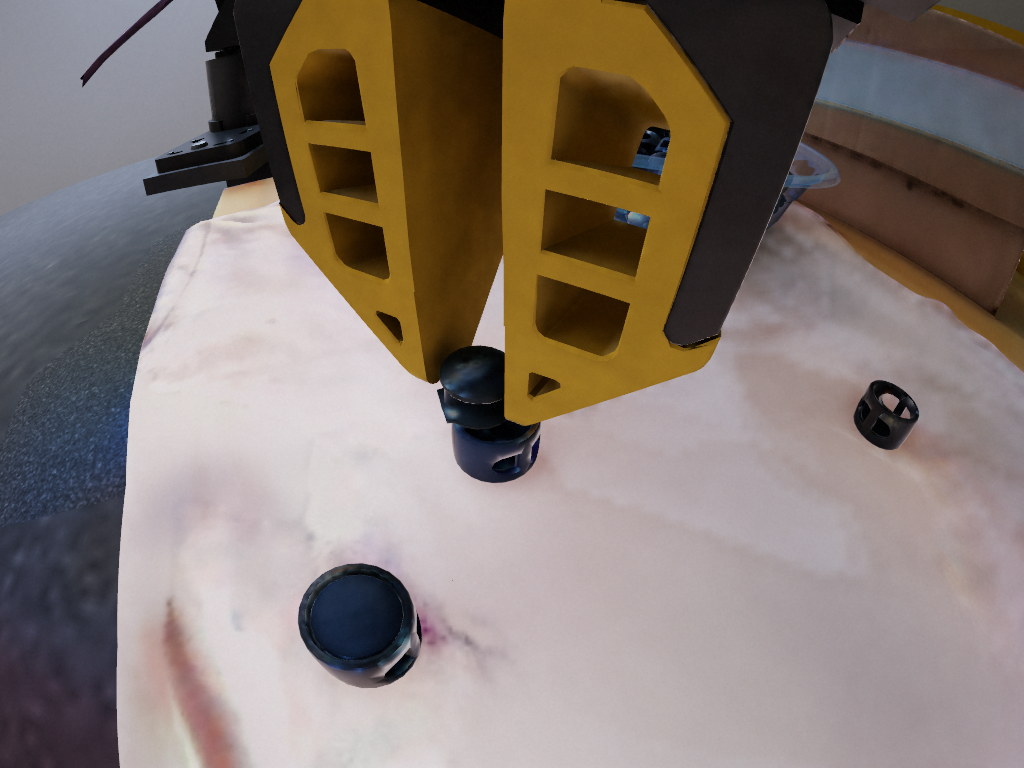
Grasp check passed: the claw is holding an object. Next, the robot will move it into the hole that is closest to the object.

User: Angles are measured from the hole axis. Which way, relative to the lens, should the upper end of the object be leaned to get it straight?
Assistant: Away from the lens
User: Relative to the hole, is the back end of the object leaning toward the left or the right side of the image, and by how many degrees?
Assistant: Toward the right side, 1.8 degrees
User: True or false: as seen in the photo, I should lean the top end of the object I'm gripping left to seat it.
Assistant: True
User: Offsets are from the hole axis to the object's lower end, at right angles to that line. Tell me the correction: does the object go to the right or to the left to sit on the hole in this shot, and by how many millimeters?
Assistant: To the right, 3 millimeters
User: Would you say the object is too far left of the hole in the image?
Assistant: Yes
